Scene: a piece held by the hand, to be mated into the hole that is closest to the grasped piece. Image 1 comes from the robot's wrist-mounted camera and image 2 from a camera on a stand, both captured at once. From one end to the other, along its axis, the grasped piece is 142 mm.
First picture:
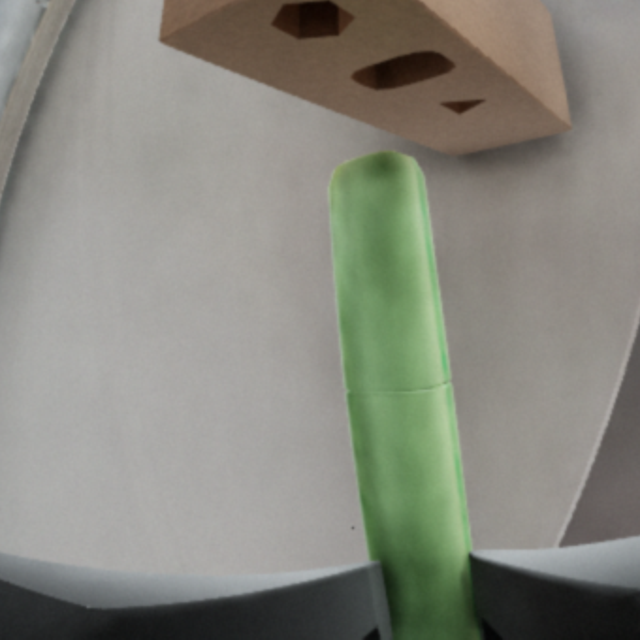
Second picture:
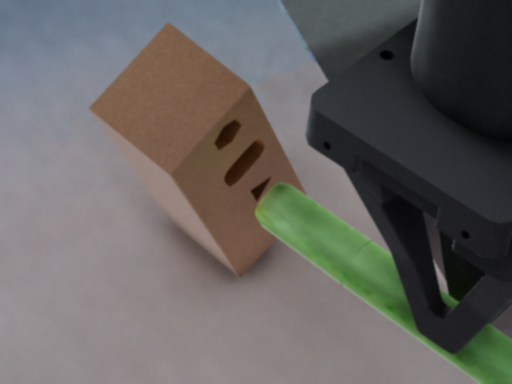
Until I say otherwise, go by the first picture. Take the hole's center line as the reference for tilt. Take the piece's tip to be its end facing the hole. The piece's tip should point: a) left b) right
b

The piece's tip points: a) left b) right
a
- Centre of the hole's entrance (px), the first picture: [402, 71]
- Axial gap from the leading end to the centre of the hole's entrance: 16 mm
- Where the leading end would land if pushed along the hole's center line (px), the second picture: [231, 170]
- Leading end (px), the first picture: [373, 159]
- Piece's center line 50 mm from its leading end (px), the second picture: [389, 285]

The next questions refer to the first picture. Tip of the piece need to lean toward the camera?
Yes
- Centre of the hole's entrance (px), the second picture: [244, 162]
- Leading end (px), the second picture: [267, 198]
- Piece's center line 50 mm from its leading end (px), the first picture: [406, 459]
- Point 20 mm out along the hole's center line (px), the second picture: [289, 198]
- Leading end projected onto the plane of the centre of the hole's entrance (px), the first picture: [368, 73]

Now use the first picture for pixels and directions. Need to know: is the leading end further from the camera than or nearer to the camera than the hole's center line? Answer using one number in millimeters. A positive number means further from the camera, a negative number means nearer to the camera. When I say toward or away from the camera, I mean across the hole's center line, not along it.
0

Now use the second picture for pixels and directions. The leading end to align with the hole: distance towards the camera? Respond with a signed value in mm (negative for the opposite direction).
-4
